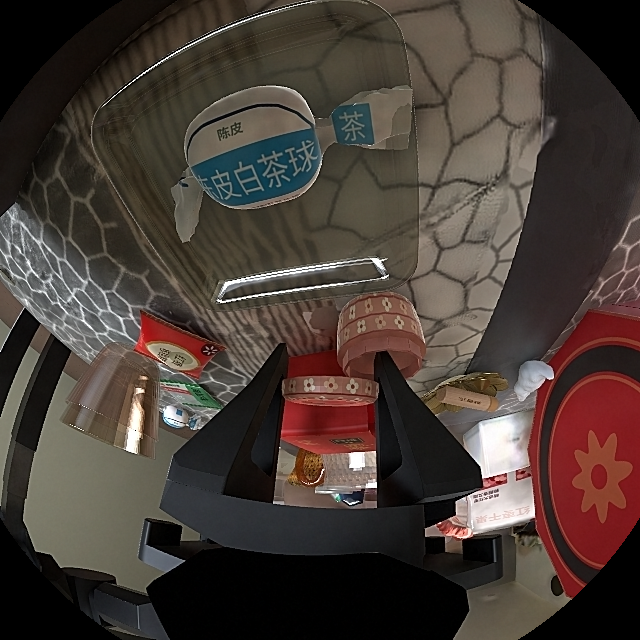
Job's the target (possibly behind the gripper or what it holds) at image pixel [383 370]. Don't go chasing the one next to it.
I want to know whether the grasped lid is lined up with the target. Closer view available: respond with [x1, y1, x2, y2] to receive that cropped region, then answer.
[210, 240, 480, 510]
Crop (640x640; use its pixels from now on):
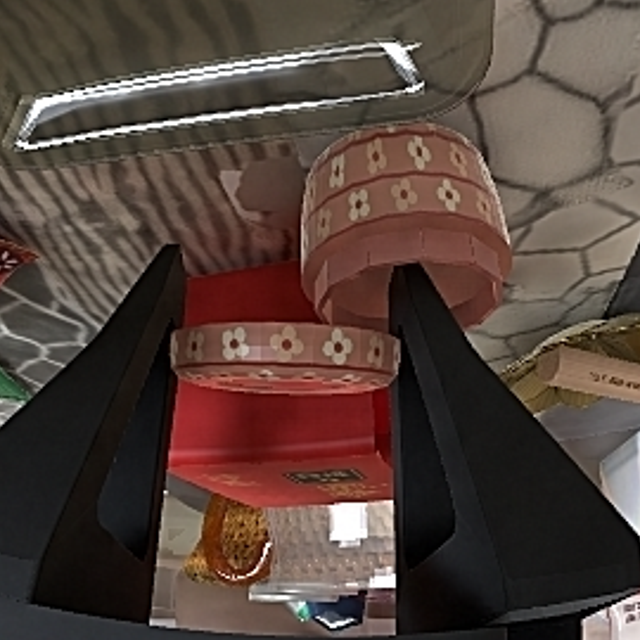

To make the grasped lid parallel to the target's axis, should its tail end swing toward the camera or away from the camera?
Toward

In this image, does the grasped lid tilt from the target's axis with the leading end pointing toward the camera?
Yes

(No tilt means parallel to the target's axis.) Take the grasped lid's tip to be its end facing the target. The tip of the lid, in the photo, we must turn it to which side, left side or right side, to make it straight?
left

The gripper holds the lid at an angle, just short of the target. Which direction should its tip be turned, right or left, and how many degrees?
Left, 2.6 degrees

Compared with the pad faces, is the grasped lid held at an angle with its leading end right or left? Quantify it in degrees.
Left, 0.1°

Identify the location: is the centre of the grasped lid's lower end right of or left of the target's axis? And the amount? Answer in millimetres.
Left, 25.7 mm

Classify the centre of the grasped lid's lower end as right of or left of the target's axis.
Left
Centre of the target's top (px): (410,308)
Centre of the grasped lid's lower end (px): (285,343)
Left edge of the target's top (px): (315,313)
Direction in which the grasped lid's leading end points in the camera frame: [0.04, -0.92, 0.39]
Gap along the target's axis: 7.2 mm
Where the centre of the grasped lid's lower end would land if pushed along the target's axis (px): (285,311)
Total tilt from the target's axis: 15.0°
